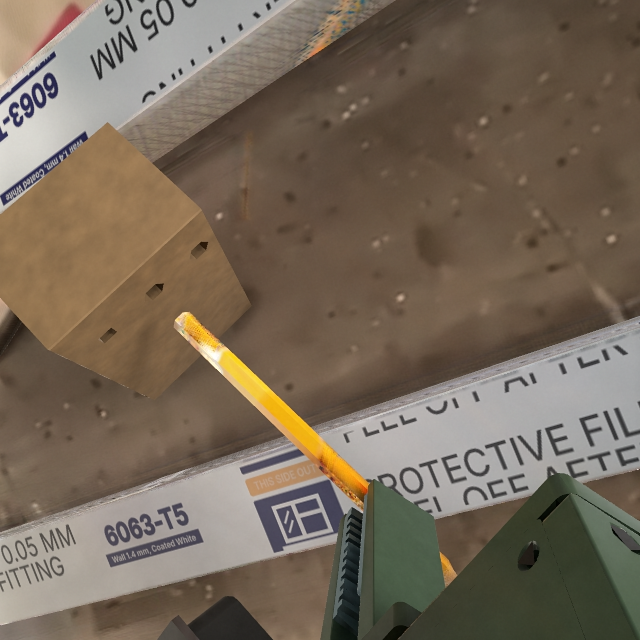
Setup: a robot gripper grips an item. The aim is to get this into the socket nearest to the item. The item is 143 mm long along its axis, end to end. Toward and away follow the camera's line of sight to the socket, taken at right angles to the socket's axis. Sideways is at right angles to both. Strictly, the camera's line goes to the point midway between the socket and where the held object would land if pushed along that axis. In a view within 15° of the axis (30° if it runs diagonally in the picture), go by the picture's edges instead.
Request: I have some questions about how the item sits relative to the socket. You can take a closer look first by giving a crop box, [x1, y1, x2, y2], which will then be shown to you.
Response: [120, 230, 260, 370]
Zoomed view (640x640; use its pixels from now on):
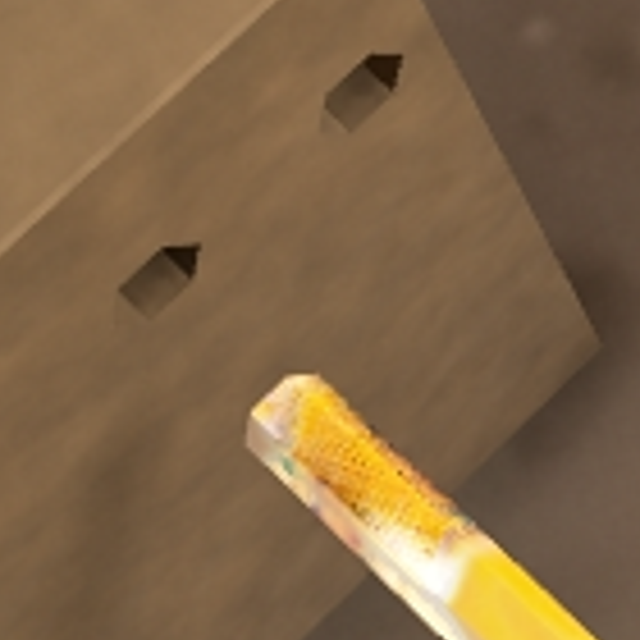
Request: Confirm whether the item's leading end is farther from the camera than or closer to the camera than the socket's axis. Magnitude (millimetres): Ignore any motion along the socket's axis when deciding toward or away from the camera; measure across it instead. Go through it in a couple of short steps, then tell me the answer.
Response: Leading end at (280, 408), socket at (155, 285)
Gap along the axis ≈ 14.8 mm
Pushed straight in, it lands at (162, 291)
Its miss has a component of 9.1 px farther from the camera
Scale that way ≈ 5.19 px/mm
Offset = 9.1 / 5.19 = 1.8 mm
=> 1.8 mm farther
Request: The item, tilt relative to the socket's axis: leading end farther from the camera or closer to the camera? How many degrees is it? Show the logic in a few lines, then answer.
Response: Leading end at (280, 408)
20 mm back along its center line: (445, 568)
If it were straight, that would be at (446, 573)
The difference has a component of 3.7 px closer to the camera
At about 3.66 px/mm, that's 3.7 / 3.66 = 1.0 mm
Its tail end leans asin(1.0 / 20) = 3° that way, so its leading end points farther from the camera
=> 3° farther
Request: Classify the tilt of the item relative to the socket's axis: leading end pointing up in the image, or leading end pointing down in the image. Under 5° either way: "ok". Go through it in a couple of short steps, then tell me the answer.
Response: Leading end at (280, 408)
20 mm back along its center line: (445, 568)
If it were straight, that would be at (446, 573)
The difference has a component of 3.4 px up in the image
At about 12.57 px/mm, that's 3.4 / 12.57 = 0.3 mm
Its tail end leans asin(0.3 / 20) = 1° that way, so its leading end points down in the image
=> ok
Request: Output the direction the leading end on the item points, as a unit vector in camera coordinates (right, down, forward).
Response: [-0.72, -0.64, 0.26]
